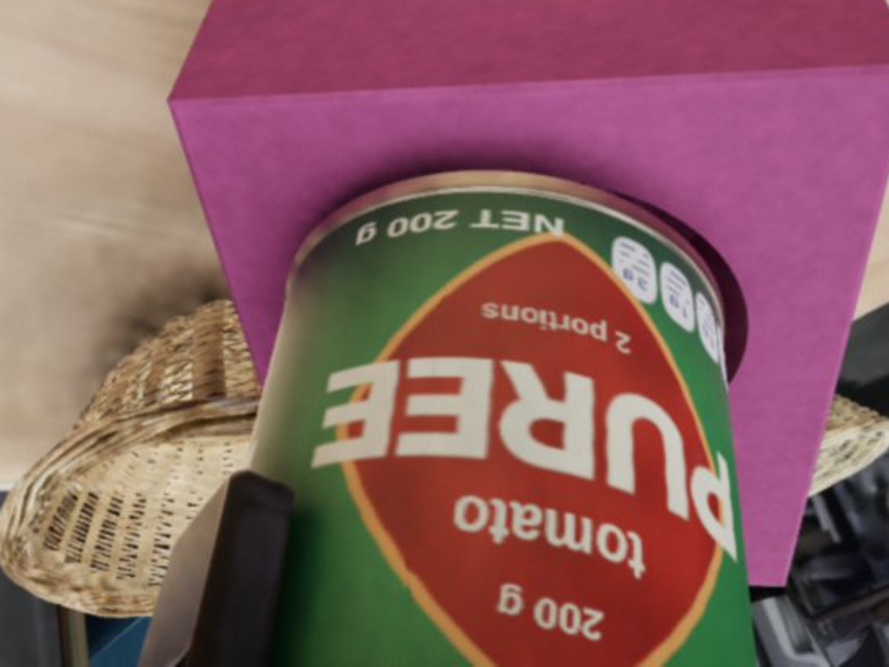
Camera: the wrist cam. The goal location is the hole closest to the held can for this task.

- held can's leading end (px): (497, 321)
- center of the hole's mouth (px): (524, 341)
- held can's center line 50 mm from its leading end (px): (473, 648)
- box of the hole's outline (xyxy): [314, 178, 747, 465]
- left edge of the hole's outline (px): (315, 334)
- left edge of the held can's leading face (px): (290, 308)
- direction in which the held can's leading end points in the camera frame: [0.15, -0.73, 0.67]
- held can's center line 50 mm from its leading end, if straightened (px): (488, 634)
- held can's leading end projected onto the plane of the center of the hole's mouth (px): (498, 301)
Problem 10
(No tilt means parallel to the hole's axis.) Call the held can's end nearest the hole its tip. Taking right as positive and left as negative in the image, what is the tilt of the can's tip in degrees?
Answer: 2°
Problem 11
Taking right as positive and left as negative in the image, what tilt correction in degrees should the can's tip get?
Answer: -2°
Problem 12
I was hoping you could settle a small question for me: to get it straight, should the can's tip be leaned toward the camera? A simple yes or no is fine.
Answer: No
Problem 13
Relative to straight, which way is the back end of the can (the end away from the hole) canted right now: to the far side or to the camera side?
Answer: Far side
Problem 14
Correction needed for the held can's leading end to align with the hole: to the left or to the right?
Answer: right
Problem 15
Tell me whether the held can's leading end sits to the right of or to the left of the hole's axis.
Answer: left
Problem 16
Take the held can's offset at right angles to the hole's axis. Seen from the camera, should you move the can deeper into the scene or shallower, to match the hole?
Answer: Deeper
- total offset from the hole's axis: 10.3 mm
